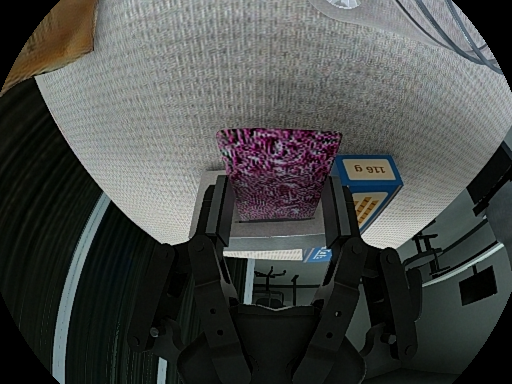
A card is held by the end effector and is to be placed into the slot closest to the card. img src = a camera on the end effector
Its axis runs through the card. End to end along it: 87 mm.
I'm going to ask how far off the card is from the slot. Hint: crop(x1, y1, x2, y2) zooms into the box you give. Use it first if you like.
crop(200, 100, 360, 260)
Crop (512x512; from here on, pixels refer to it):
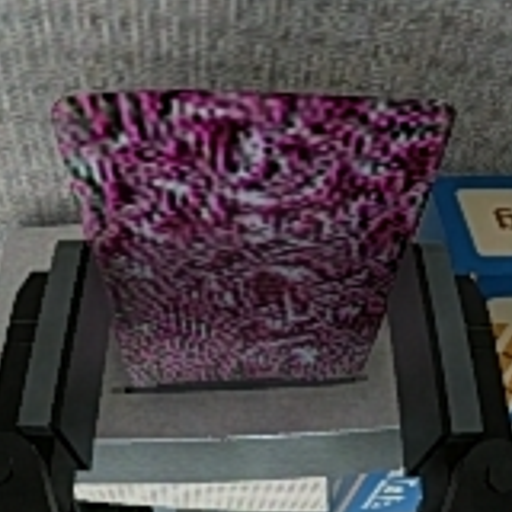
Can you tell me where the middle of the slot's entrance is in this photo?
(240, 384)
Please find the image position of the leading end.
(247, 380)
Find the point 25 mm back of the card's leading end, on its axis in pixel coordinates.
(249, 330)
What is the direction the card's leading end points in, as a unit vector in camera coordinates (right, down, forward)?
[0.08, 0.55, 0.83]
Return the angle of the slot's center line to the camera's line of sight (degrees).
29.0°
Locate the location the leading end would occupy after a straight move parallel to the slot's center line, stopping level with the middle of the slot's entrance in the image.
(247, 384)
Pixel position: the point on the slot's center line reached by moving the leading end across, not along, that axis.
(240, 380)
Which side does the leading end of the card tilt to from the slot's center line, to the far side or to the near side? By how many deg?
Far side, 4.0°
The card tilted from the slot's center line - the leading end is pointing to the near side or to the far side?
Far side
